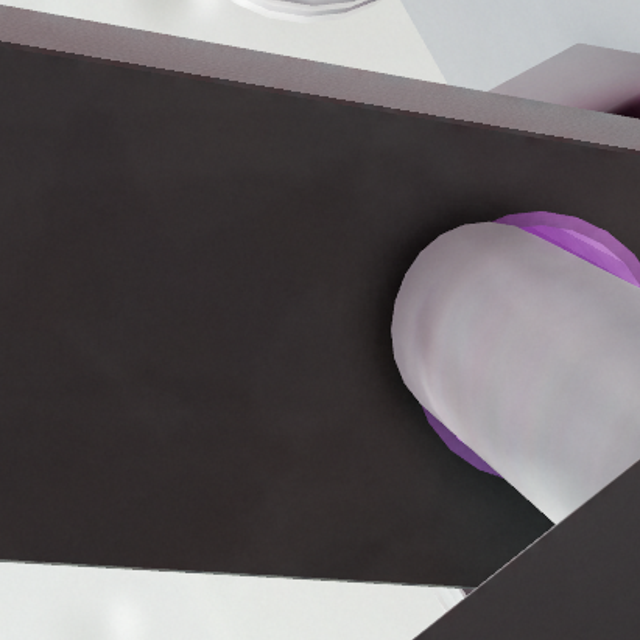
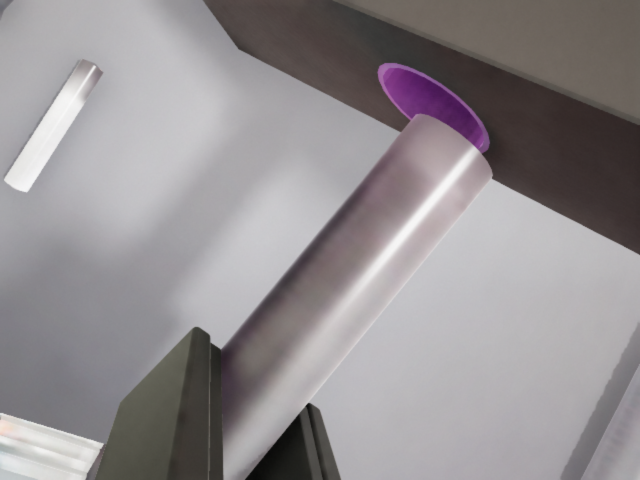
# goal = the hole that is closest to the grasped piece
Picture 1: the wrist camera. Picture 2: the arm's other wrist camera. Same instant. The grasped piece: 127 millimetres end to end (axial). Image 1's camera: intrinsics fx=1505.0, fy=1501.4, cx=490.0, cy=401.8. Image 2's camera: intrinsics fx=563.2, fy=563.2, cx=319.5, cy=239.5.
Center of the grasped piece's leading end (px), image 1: (485, 323)
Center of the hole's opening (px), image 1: (543, 351)
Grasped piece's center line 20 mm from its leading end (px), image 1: (573, 384)
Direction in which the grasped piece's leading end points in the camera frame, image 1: [-0.37, -0.30, 0.88]
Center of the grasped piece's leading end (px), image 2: (456, 142)
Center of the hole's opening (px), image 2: (432, 110)
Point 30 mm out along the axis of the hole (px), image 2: (348, 226)
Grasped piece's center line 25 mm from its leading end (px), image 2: (379, 236)
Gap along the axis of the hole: 2.9 mm
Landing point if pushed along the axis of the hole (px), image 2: (464, 131)
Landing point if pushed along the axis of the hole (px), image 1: (476, 316)

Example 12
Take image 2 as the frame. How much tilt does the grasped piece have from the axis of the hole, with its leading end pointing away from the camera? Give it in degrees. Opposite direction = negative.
-1.7

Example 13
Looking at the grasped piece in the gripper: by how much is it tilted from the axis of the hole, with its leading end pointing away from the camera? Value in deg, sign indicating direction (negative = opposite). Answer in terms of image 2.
-1.7

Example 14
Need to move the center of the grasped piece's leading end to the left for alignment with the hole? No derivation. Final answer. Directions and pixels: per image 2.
Yes

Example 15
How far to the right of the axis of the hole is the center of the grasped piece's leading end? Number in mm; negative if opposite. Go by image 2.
8.0

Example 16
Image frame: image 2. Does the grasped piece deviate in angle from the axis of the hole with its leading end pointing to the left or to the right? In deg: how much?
3.6° right

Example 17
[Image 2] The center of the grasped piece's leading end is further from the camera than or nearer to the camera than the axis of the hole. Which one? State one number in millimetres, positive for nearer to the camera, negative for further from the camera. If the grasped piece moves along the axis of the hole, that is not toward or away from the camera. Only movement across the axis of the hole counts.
0.7
